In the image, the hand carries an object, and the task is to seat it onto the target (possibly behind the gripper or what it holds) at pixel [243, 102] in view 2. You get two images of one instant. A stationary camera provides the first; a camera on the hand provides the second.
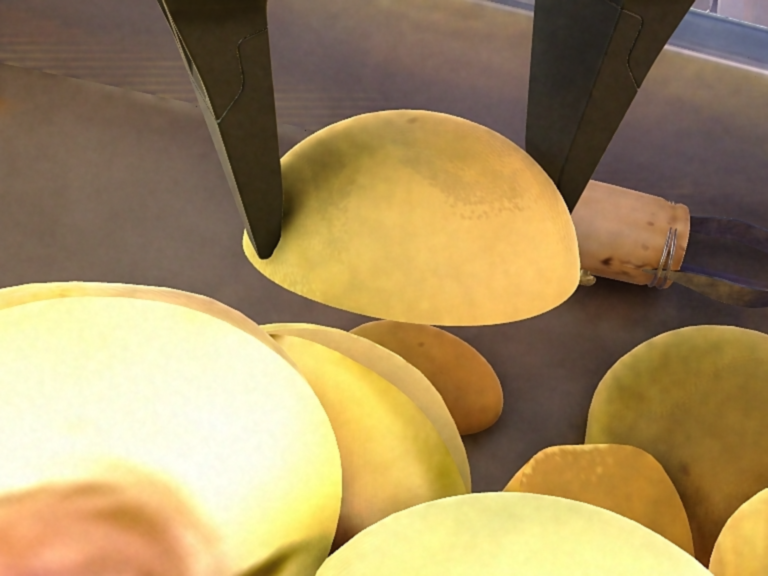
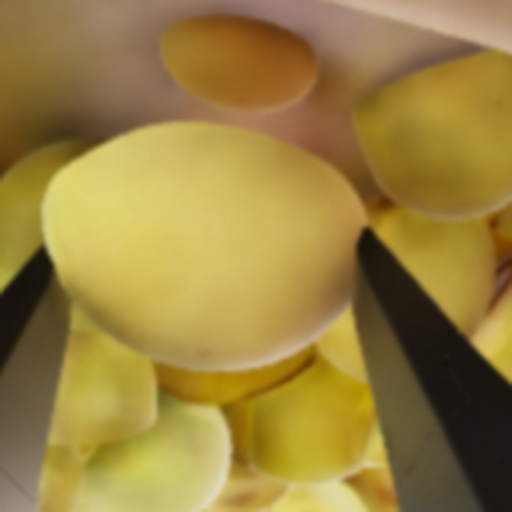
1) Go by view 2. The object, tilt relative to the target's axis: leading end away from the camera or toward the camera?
Away
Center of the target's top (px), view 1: (425, 347)
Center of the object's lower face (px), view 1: (410, 255)
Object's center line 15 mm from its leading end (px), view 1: (416, 189)
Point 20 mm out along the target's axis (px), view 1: (442, 285)
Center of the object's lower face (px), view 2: (209, 231)
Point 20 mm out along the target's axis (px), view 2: (250, 182)
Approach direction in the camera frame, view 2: [-0.05, -0.87, 0.49]
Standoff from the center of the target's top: 30.6 mm
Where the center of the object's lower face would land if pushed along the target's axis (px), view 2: (202, 105)
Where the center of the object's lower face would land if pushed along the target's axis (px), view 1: (386, 352)
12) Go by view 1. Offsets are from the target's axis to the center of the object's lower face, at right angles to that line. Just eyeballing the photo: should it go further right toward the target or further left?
It should go further right.
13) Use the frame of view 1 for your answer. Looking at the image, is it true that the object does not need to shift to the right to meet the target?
No
